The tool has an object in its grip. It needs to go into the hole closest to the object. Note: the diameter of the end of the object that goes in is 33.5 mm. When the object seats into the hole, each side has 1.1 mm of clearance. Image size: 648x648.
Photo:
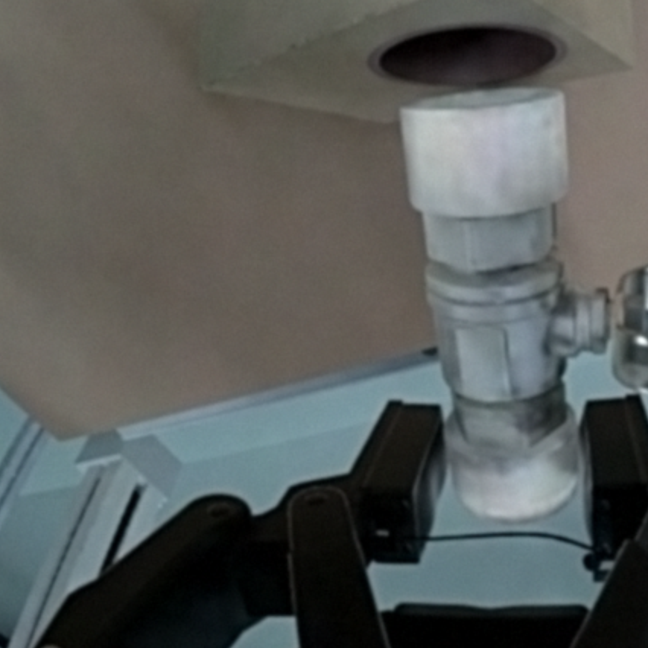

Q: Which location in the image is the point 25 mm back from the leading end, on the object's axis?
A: (490, 212)
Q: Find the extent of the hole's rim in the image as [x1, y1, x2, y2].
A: [379, 27, 556, 84]
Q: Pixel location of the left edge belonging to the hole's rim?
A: (379, 66)
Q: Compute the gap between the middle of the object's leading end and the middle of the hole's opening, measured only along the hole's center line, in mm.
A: 7
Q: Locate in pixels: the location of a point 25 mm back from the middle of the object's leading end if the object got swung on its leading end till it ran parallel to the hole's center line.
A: (489, 217)
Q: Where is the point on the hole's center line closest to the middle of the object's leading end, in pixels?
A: (469, 92)
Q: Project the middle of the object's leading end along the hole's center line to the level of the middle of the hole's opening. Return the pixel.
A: (479, 63)
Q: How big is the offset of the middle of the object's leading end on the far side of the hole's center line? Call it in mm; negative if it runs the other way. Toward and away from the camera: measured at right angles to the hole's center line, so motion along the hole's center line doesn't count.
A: 4
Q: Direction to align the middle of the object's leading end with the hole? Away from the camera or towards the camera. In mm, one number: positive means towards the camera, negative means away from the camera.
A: 4
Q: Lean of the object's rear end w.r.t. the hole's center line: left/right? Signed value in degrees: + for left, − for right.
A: -1
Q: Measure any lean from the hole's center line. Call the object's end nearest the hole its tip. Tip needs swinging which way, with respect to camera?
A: Away from the camera.
